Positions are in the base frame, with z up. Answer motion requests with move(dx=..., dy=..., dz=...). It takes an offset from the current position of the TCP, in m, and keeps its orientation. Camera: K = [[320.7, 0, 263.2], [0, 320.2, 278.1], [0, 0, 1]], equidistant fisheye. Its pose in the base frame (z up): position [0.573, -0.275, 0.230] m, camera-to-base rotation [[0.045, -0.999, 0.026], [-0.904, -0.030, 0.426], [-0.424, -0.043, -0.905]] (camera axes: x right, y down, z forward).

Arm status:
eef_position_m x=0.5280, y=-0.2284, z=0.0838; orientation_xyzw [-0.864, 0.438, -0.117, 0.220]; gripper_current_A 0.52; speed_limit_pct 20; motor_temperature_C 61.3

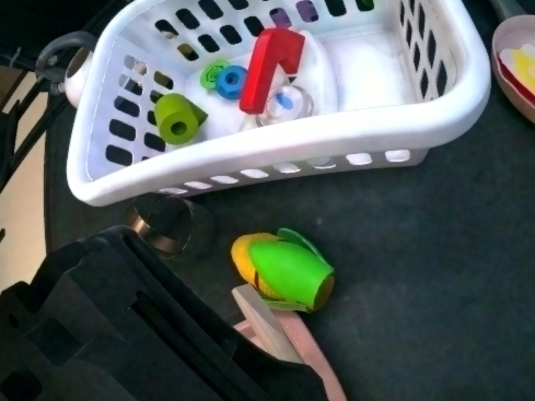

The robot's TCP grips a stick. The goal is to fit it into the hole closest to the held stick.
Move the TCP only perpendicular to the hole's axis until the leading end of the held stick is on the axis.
move(dx=0.0008, dy=-0.0003, dz=0.0018)
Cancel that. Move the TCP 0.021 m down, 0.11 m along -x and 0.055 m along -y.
move(dx=-0.1100, dy=-0.0550, dz=-0.0210)
